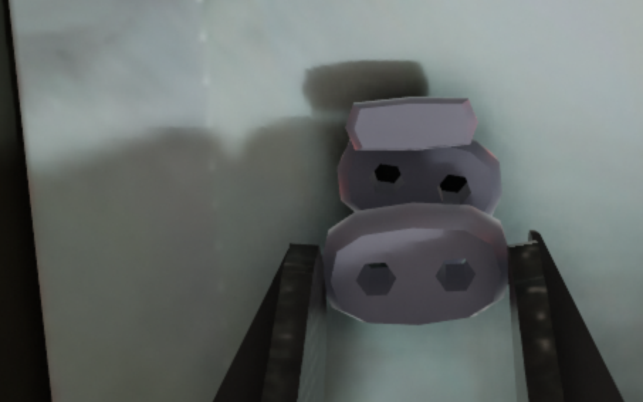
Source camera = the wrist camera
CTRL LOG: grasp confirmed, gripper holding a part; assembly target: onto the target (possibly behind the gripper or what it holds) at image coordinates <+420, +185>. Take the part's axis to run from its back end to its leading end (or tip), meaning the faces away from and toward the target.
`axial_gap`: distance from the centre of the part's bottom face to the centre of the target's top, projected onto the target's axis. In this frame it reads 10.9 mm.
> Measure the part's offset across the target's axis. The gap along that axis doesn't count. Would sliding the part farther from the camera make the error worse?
Yes
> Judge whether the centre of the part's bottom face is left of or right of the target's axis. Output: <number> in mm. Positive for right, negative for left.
-0.6
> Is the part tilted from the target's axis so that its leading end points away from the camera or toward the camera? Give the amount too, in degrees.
toward, 7°
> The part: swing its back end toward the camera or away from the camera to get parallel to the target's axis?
toward
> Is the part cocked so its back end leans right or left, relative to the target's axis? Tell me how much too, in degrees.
left, 1°
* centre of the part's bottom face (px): (416, 250)
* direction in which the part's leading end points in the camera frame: [-0.04, -0.26, 0.96]
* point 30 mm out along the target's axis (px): (422, 258)
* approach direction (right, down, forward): [-0.06, -0.15, 0.99]
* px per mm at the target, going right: 7.6
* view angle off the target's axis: 14°
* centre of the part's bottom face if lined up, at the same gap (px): (421, 207)
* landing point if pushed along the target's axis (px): (416, 225)
